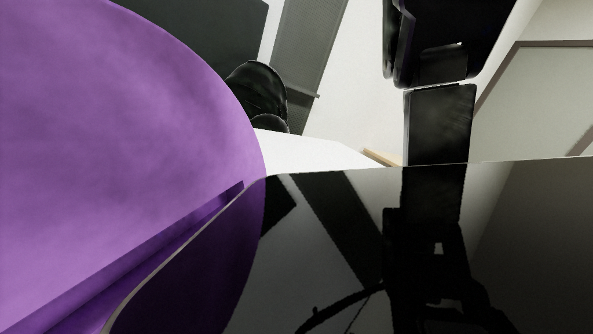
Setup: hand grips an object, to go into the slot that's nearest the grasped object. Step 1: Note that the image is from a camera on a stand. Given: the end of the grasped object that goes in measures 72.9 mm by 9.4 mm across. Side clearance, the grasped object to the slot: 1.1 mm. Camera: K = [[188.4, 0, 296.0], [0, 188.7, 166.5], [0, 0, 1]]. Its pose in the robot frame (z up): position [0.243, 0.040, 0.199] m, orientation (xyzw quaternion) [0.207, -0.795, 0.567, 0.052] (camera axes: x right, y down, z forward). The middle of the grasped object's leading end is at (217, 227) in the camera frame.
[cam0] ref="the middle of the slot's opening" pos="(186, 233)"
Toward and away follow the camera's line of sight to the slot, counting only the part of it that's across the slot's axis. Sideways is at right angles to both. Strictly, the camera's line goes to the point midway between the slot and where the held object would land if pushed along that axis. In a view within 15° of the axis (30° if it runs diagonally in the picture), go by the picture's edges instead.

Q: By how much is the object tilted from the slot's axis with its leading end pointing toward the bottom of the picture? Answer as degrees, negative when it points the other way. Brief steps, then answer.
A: Leading end at (217, 227)
50 mm back along its center line: (392, 229)
If it were straight, that would be at (395, 238)
The difference has a component of 9.2 px toward the top of the picture
At about 4.39 px/mm, that's 9.2 / 4.39 = 2.1 mm
Its rear end leans asin(2.1 / 50) = 2° that way, so its leading end points toward the bottom of the picture
=> 2
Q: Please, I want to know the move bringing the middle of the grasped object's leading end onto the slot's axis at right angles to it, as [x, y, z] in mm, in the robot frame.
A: [-1.4, -0.1, -2.8]
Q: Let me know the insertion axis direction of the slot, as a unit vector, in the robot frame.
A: [0.90, 0.00, -0.45]
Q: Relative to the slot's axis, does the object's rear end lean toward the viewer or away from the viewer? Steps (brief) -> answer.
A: If it were straight, the object would be seen about 51° from end-on
It's seen about 55° from end-on
Its rear end leans 55 - 51 = 4° away from the viewer, so its leading end points toward the viewer
=> away
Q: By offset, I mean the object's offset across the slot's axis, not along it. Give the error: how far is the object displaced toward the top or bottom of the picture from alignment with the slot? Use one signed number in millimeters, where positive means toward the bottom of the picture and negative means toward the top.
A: -2.5 mm
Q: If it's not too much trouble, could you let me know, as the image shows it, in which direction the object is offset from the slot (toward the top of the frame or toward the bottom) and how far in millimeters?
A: Toward the top of the frame, 2.5 mm
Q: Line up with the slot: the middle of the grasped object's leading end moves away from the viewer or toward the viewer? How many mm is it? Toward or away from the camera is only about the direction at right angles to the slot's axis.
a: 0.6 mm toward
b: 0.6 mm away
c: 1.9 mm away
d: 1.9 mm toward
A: c
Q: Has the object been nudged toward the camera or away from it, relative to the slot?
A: Toward it
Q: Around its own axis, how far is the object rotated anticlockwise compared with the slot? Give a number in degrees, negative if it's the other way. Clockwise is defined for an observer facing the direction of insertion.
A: 2
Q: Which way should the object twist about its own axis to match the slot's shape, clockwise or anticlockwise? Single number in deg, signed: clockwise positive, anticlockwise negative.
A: 2
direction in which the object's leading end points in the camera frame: [-0.97, 0.06, 0.22]
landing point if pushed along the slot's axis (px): (183, 225)
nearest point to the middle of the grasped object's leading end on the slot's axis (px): (220, 236)
